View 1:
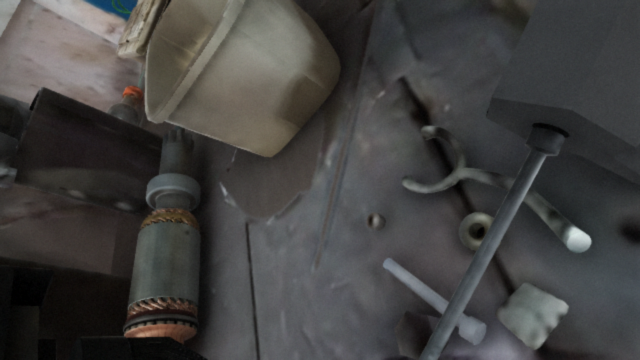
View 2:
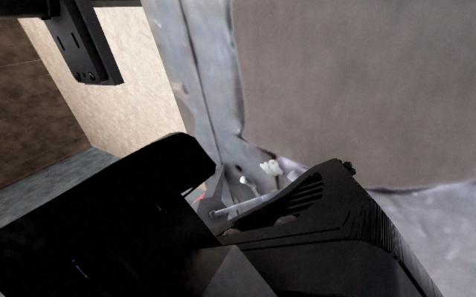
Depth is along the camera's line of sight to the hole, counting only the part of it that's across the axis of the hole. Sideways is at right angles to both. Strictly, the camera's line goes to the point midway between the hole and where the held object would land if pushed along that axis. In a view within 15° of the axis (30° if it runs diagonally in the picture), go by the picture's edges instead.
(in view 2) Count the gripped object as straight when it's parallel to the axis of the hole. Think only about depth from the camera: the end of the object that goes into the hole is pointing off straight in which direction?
Toward the camera
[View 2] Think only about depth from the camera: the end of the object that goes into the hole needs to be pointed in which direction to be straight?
Away from the camera
